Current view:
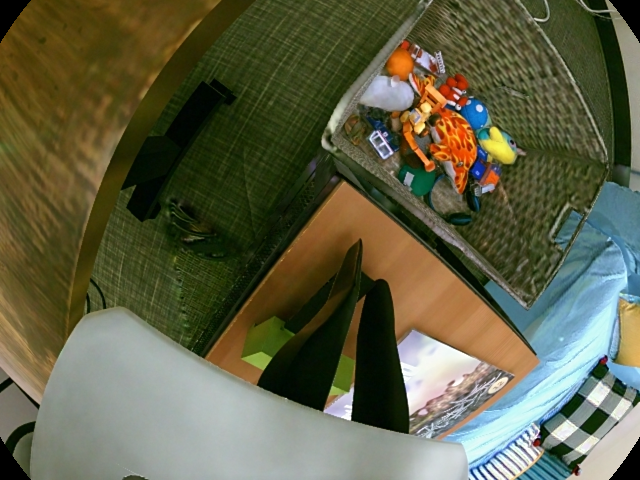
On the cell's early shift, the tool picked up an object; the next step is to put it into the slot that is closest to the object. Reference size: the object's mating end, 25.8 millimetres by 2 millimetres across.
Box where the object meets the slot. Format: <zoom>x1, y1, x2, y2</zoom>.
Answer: <zoom>250, 240, 390, 380</zoom>
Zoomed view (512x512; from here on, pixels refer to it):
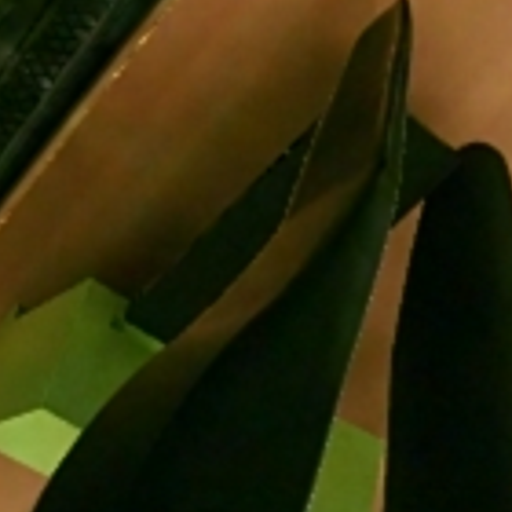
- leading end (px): (171,346)
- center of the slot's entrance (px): (165,351)
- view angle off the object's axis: 57 deg
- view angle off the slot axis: 36 deg
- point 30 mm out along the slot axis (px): (258,314)
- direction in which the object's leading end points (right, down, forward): [-0.66, 0.71, 0.25]
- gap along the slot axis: 2 mm
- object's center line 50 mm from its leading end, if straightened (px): (343,274)
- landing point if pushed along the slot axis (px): (166,349)
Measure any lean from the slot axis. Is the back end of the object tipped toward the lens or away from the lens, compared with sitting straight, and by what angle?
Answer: Away from the lens, 20°
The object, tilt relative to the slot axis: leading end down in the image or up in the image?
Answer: down
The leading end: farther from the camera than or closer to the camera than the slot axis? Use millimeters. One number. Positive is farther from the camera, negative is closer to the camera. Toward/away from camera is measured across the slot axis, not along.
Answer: 0
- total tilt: 26 deg
